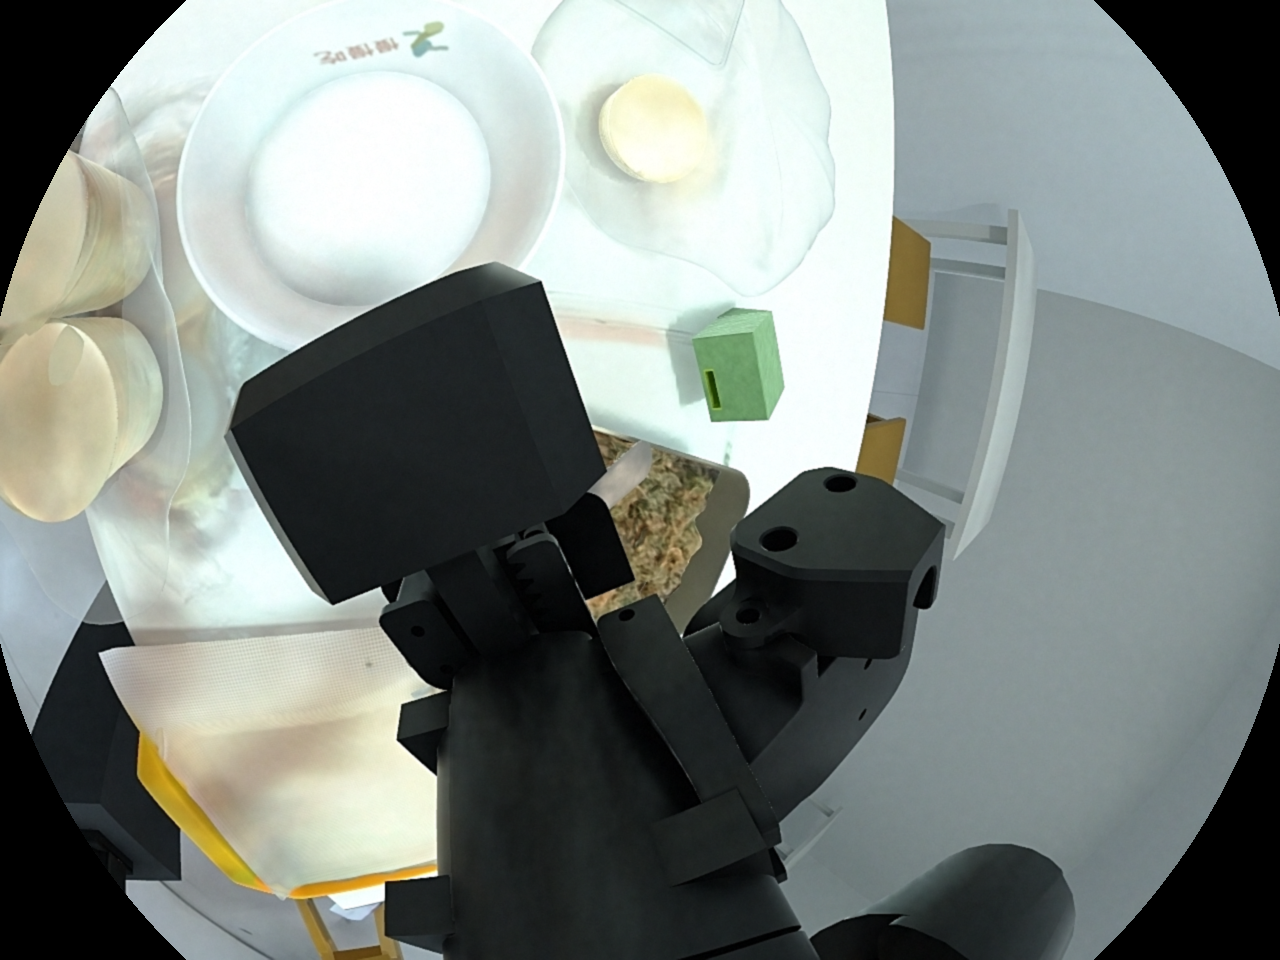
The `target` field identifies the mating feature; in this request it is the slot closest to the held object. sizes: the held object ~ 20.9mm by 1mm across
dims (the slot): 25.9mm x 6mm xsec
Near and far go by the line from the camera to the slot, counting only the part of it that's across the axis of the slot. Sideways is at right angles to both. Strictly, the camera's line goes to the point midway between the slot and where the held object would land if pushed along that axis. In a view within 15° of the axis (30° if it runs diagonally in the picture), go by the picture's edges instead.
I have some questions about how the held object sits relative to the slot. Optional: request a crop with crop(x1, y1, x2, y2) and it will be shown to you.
crop(570, 320, 780, 530)
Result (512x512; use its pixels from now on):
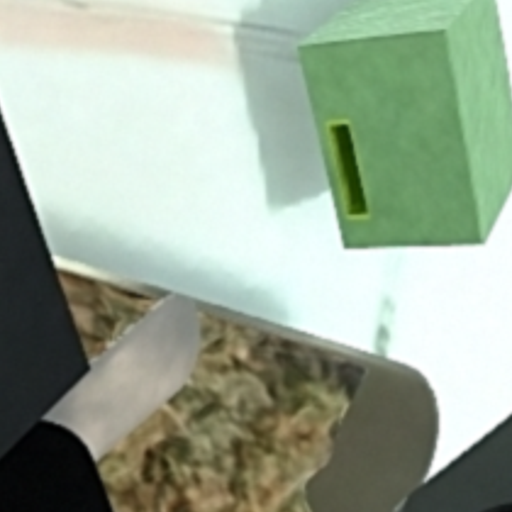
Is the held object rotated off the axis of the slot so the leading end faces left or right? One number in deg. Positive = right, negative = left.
6
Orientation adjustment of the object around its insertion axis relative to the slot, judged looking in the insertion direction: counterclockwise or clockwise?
counterclockwise
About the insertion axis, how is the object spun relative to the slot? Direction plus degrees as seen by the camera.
CW 7°
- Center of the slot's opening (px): (348, 170)
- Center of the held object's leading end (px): (198, 321)
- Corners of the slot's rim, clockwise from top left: (327, 125), (348, 124), (368, 213), (347, 214)
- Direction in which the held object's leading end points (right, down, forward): [0.55, -0.50, 0.67]
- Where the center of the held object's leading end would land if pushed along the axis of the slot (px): (334, 164)
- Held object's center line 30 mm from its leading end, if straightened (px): (129, 401)
